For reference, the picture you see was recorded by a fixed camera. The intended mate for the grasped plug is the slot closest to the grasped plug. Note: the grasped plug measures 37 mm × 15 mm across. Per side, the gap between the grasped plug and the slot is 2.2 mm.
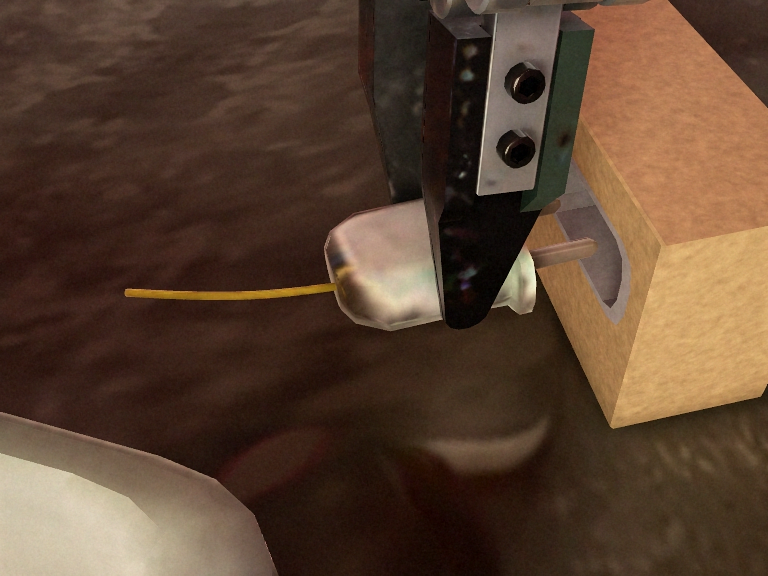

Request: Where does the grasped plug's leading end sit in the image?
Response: (576,223)
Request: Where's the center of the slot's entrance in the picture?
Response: (582,224)
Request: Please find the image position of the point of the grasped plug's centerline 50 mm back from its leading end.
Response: (344,275)
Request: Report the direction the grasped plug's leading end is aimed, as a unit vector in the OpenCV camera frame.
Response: [0.96, -0.22, 0.14]
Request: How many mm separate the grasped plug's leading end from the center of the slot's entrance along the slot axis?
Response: 6.5 mm
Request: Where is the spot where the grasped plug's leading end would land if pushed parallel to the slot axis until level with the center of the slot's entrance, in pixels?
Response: (606,217)
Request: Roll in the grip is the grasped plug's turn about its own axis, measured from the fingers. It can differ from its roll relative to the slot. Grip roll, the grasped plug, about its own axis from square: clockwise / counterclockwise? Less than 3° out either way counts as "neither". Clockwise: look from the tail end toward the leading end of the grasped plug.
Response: neither
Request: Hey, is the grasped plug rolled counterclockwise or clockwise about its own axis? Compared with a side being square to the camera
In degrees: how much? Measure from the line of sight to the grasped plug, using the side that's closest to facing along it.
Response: Clockwise, 36°
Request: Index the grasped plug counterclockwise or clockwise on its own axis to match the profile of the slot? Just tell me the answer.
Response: Clockwise
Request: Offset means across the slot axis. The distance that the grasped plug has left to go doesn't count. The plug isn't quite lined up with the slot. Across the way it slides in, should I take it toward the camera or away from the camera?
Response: away
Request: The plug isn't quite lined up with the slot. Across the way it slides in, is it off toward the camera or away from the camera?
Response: toward
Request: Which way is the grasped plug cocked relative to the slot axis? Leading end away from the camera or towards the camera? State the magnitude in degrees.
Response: Away, 3°
